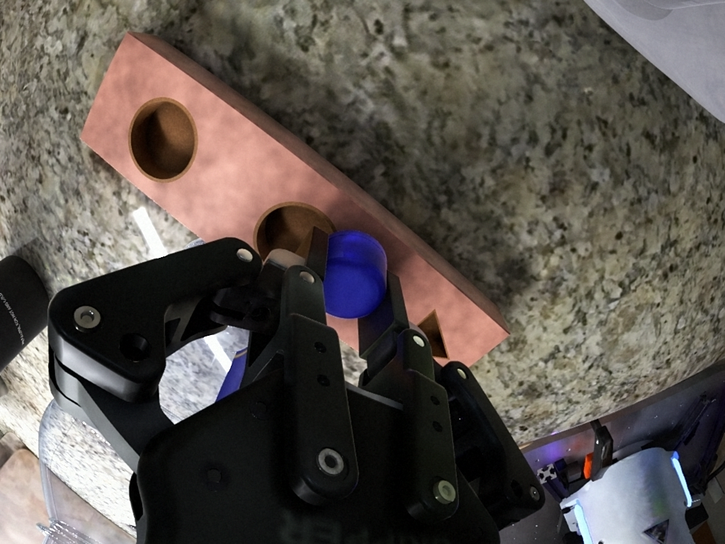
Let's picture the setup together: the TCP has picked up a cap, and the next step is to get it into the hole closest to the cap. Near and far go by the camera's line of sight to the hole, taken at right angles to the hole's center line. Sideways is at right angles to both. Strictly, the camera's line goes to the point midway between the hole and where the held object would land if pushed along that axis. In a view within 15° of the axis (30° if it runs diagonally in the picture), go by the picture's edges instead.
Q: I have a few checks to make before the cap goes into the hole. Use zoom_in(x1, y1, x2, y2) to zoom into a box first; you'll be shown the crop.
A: zoom_in(230, 110, 510, 390)
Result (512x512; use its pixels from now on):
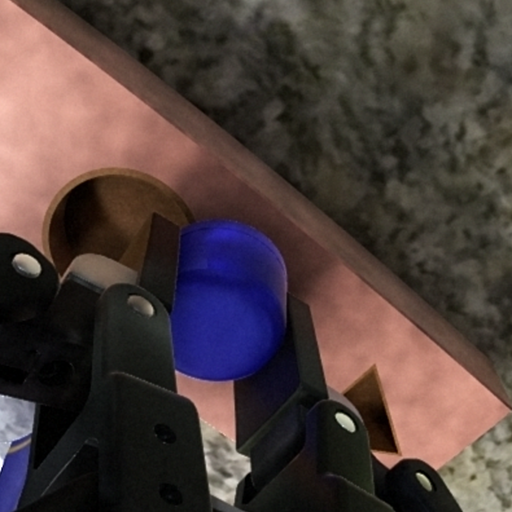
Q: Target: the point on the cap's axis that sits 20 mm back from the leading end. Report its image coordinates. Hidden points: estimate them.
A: (213, 329)
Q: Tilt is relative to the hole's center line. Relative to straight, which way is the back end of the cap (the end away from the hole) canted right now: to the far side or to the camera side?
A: Far side
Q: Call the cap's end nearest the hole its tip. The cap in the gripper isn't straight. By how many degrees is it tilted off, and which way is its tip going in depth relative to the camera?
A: 6°, tip toward the camera
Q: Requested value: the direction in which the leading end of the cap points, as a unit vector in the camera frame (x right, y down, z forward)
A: [0.05, -0.56, 0.83]
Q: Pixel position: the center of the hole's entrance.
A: (119, 246)
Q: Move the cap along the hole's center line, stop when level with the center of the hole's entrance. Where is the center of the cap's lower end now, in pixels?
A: (221, 269)
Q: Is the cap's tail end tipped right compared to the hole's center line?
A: Yes
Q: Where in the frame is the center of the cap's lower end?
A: (220, 277)
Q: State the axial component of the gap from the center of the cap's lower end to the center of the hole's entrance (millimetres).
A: 4.6 mm
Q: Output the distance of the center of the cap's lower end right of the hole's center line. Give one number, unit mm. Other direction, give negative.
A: 24.9
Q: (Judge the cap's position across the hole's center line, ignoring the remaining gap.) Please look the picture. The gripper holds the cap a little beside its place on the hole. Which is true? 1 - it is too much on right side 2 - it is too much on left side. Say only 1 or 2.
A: 1
